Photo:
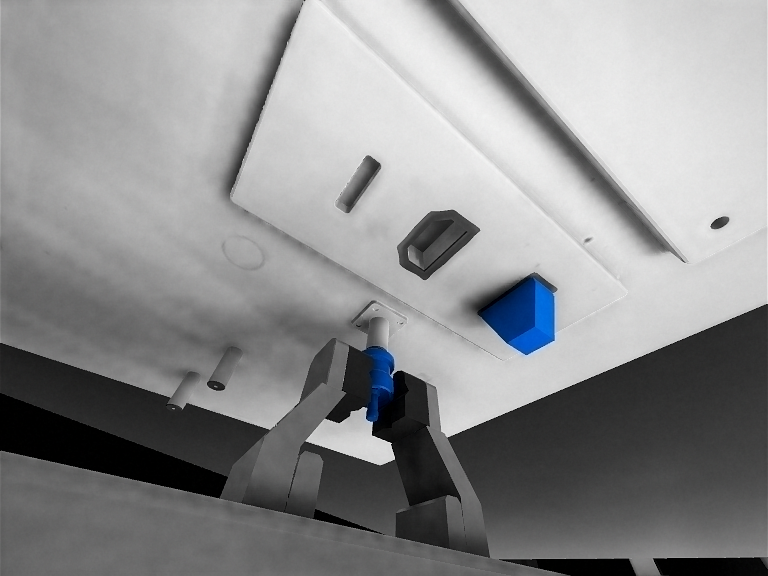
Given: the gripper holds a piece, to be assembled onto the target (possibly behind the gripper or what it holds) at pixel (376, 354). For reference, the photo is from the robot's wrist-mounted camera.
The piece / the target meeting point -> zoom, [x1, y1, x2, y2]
[330, 340, 450, 460]
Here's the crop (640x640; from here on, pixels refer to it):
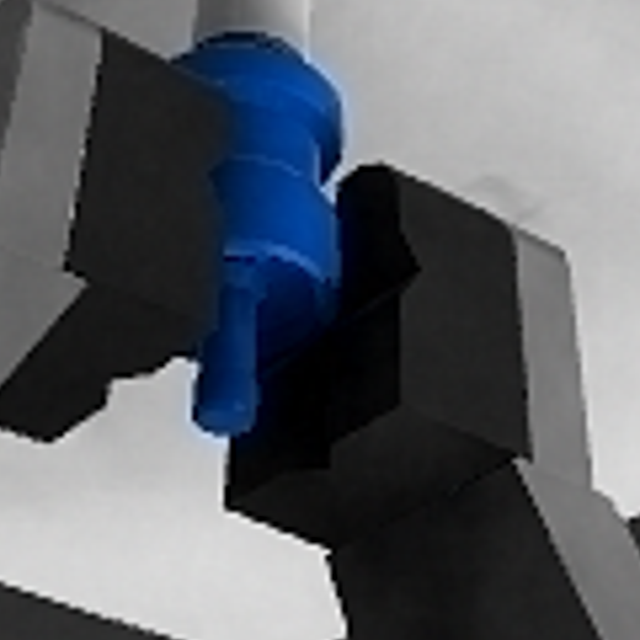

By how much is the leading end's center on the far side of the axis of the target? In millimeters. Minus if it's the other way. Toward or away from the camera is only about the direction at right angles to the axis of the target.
-0.1

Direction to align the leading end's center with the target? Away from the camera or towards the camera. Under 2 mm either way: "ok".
ok

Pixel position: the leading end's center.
(236, 110)

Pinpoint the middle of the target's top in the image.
(246, 75)

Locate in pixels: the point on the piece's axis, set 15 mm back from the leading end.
(228, 309)

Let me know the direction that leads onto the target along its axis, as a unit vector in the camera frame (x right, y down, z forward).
[0.06, -0.65, 0.75]

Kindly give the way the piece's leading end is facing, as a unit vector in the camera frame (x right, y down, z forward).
[0.01, -0.60, 0.80]

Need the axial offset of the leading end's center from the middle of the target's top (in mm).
3.1

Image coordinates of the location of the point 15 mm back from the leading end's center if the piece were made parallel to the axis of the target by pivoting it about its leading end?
(215, 318)

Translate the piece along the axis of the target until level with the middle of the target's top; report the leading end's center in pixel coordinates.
(240, 73)
